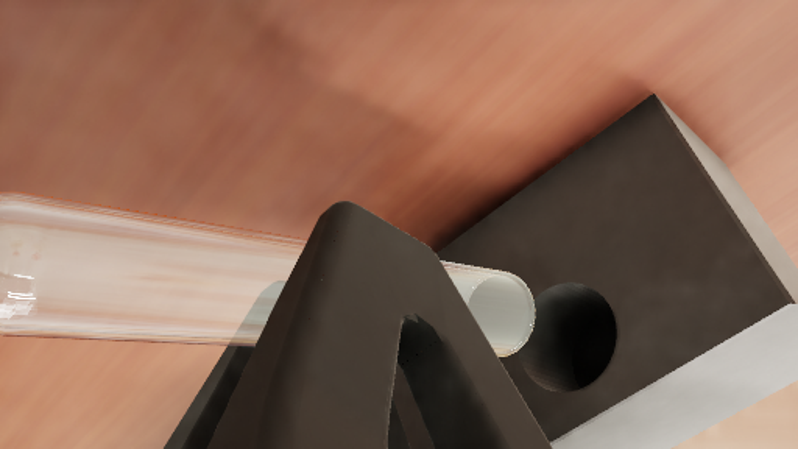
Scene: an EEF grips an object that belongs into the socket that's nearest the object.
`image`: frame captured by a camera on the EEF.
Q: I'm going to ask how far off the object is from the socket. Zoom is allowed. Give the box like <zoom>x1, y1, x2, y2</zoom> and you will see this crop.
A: <zoom>420, 199, 670, 449</zoom>
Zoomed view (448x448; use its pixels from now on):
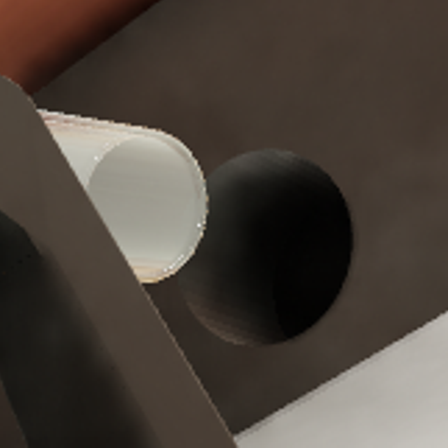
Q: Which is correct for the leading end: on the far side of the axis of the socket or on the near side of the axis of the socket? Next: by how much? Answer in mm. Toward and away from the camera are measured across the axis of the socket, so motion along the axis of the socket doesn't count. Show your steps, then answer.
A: Leading end at [142, 205], socket at [260, 246]
Gap along the axis ≈ 15.4 mm
Pushed straight in, it lands at [239, 245]
Its miss has a component of 19.5 px to the far side
Scale that way ≈ 10.48 px/mm
Offset = 19.5 / 10.48 = 1.9 mm
Answer: 1.9 mm to the far side
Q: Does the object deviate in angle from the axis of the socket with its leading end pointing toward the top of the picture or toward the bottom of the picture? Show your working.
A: Leading end at [142, 205]
10 mm back along its center line: [65, 197]
If it were straight, that would be at [67, 175]
The difference has a component of 21.4 px toward the bottom of the picture
At about 13.93 px/mm, that's 21.4 / 13.93 = 1.5 mm
Its rear end leans asin(1.5 / 10) = 9° that way, so its leading end points toward the top of the picture
Answer: up
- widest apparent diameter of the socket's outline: 199 px
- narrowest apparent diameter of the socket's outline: 174 px
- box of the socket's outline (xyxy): [175, 149, 351, 345]
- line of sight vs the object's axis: 34 degrees
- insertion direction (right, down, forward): [0.62, 0.29, 0.73]
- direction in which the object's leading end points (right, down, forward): [0.64, 0.14, 0.75]
